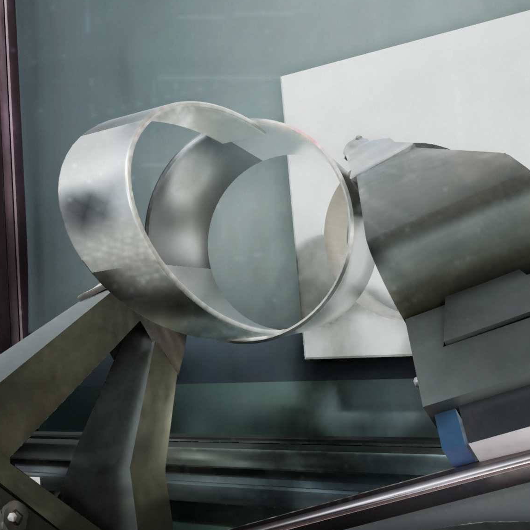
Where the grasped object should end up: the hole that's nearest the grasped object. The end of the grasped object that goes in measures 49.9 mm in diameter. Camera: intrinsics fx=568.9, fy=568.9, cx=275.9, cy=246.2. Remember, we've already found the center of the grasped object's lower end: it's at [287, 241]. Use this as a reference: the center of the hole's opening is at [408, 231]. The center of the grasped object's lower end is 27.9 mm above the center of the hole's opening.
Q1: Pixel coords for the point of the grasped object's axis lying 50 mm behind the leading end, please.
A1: [203, 219]
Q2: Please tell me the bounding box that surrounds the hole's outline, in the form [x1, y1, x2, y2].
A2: [324, 142, 503, 321]
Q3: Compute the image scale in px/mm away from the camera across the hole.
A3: 3.3
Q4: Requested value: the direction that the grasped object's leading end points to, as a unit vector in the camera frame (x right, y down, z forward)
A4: [0.34, 0.08, 0.94]
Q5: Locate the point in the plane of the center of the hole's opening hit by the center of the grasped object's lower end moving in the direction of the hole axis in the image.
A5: [323, 246]
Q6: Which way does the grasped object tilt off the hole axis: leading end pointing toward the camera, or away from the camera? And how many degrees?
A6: Away, 5°
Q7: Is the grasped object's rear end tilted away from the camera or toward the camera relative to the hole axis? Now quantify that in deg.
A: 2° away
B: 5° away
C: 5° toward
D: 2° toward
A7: C
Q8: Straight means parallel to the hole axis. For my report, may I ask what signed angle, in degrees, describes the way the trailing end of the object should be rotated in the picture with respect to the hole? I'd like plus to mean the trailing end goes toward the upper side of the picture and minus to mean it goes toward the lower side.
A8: -3°
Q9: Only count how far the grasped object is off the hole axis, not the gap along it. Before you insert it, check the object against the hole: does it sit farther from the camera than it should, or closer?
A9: Farther
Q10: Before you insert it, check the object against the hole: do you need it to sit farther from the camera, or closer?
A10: Closer
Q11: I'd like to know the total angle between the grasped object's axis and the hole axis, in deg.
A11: 6°
